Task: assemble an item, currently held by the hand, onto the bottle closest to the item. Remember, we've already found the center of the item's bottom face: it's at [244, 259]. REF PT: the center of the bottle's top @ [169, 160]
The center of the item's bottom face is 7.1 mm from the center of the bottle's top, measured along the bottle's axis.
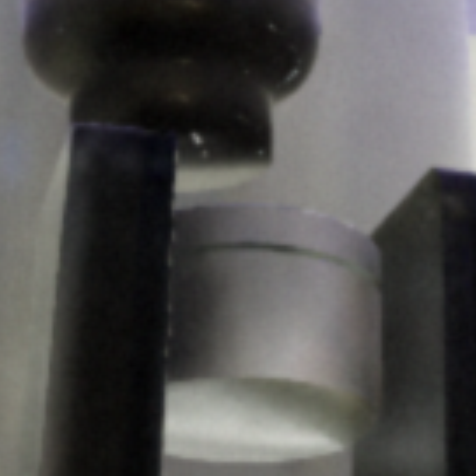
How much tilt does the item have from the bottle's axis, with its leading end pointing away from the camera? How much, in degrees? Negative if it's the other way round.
7

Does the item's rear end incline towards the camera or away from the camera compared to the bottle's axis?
towards

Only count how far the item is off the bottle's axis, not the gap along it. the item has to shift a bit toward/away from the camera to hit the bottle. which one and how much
toward, 3.3 mm

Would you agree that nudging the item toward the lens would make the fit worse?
No

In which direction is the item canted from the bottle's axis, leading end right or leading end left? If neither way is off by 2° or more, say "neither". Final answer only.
neither

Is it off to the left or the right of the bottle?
right

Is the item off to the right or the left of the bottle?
It's off to the right.

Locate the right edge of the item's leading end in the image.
[381, 261]

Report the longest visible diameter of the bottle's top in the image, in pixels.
207 px

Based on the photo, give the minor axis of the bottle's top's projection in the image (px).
69 px

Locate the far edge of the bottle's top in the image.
[171, 192]

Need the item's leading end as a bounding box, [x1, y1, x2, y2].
[106, 201, 381, 309]

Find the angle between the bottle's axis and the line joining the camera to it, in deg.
71°

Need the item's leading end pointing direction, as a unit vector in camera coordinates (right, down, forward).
[0.01, -0.89, 0.46]

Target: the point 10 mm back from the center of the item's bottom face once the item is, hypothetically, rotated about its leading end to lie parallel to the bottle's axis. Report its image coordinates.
[244, 385]

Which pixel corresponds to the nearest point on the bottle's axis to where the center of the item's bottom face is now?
[168, 247]

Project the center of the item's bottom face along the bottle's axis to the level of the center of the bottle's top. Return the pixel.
[243, 174]

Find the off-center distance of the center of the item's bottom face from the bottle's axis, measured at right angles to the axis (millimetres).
6.7 mm

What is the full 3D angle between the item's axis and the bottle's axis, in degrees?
7°
